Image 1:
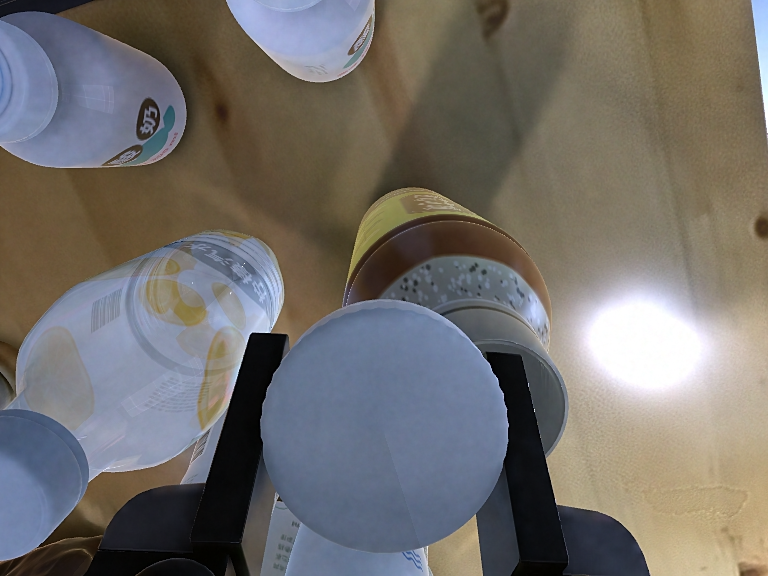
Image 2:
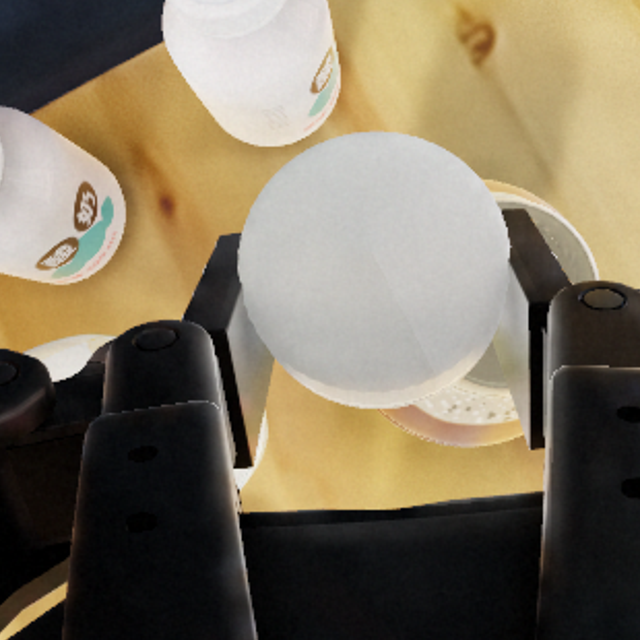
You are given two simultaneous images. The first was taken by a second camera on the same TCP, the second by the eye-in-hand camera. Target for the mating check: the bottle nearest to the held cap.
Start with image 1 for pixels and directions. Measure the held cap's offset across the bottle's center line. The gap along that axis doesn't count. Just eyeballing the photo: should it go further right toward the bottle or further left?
It should go further right.

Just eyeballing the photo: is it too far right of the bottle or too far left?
It's too far left.

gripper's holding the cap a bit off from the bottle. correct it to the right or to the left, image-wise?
to the right

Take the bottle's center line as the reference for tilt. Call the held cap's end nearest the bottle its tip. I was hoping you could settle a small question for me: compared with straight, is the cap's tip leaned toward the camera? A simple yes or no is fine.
No

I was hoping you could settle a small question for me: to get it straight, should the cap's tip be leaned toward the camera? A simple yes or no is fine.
Yes

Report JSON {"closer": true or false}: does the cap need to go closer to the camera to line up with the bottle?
{"closer": false}
